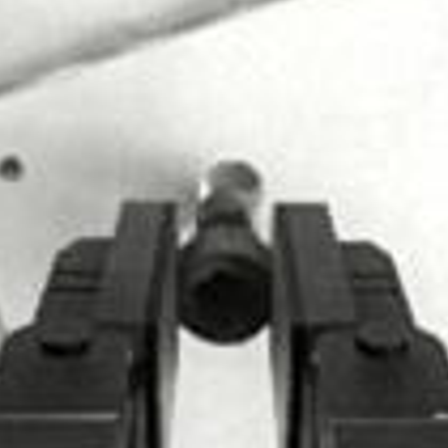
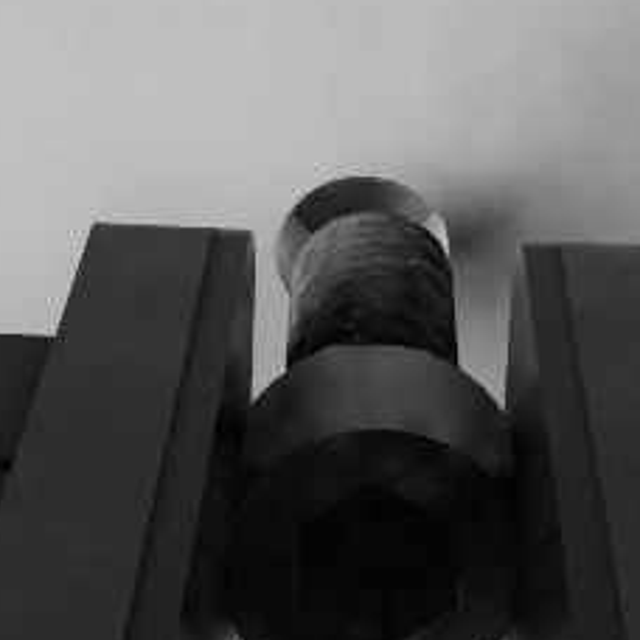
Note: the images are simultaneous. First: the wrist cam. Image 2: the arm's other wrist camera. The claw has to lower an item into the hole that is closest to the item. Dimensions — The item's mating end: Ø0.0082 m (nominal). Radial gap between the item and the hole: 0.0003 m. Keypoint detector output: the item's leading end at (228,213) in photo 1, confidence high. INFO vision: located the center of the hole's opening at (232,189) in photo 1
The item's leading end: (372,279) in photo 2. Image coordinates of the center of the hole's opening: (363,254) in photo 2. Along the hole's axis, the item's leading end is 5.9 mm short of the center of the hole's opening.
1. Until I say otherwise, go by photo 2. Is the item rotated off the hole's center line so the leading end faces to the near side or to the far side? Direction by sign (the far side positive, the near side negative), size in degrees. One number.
+3
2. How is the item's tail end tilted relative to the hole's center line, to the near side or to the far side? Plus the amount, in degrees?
near side, 3 degrees
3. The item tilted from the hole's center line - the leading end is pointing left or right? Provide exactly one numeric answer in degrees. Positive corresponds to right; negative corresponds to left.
0
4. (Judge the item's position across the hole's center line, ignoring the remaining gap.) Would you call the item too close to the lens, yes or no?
Yes
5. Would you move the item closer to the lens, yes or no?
No
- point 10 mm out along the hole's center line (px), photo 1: (230,212)
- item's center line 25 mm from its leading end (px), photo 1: (224,288)
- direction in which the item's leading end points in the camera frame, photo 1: [0.03, -0.27, 0.96]
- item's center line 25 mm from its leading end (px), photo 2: (374,529)
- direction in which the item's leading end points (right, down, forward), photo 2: [-0.05, -0.27, 0.96]
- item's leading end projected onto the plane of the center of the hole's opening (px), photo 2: (371,228)
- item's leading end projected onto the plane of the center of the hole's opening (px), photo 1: (229,200)
